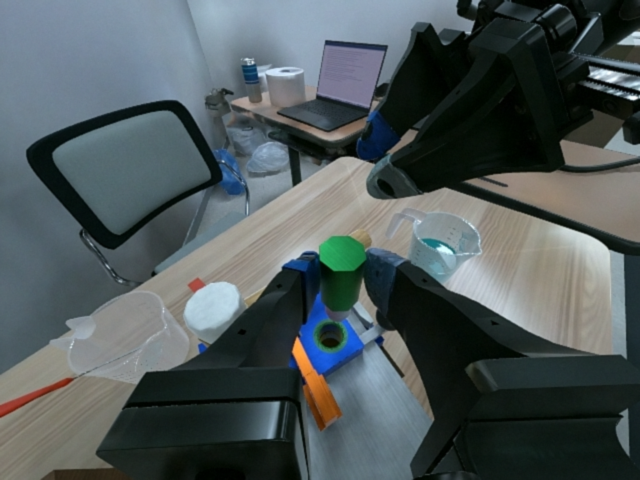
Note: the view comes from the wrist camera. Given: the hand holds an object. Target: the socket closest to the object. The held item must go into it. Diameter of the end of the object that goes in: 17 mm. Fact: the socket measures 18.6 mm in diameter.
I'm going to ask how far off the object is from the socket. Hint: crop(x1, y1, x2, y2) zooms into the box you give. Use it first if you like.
crop(270, 240, 420, 390)
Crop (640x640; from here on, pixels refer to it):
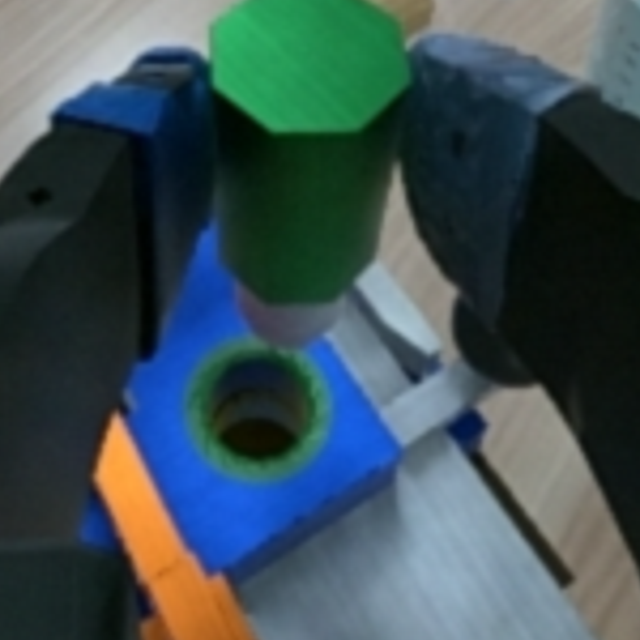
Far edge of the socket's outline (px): (259,352)
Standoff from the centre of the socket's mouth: 33.1 mm
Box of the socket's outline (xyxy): [203, 352, 311, 461]
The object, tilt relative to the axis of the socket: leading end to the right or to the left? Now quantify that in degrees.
Left, 1°
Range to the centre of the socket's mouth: 19.3 cm
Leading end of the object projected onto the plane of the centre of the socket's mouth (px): (284,391)
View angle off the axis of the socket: 22°
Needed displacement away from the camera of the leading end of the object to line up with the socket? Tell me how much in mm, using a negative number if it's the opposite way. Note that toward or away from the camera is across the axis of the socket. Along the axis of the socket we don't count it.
-2.6
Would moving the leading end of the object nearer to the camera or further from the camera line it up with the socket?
Nearer
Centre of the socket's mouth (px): (257,405)
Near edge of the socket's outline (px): (255,462)
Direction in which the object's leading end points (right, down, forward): [0.02, 0.68, 0.73]
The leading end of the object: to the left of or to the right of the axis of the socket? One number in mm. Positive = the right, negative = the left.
4.8
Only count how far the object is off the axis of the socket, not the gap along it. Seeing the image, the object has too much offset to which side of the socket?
The right
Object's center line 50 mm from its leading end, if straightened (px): (297,116)
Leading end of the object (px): (288,307)
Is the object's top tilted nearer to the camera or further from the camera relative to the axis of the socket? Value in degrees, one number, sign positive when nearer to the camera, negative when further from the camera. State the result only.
1
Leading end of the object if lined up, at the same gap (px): (257,321)
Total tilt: 1°
